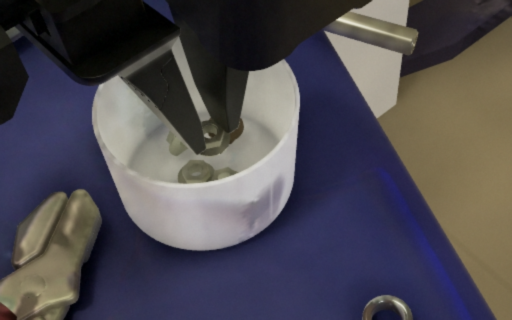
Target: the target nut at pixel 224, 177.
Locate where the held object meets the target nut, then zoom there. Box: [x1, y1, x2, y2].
[160, 110, 260, 210]
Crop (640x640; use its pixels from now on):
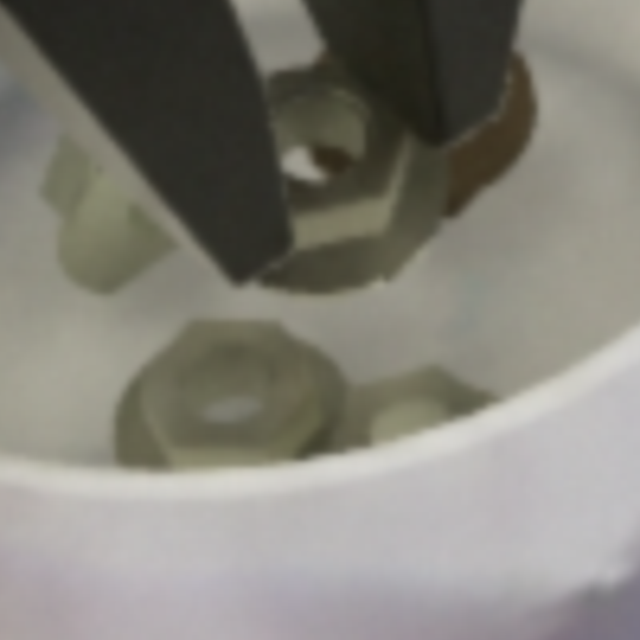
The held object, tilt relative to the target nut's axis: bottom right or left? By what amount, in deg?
4° left
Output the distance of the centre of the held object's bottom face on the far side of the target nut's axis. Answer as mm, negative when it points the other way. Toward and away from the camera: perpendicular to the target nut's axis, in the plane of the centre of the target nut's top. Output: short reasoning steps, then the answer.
Bottom at (318, 186), target nut at (413, 435)
Gap along the axis ≈ 18.6 mm
Pushed straight on, it lands at (347, 383)
Its miss has a component of 60.5 px to the far side
Scale that way ≈ 14.75 px/mm
Offset = 60.5 / 14.75 = 4.1 mm
=> 4.1
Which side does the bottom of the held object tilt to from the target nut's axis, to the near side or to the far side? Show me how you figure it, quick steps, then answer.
If it were straight, the held object would be seen about 37° from end-on
It's seen about 29° from end-on
Its upper end leans 37 - 29 = 8° to the near side, so its bottom points to the far side
=> Far side
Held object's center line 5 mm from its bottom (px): (317, 139)
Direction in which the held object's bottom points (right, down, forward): [-0.04, 0.47, 0.88]
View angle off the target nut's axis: 34°
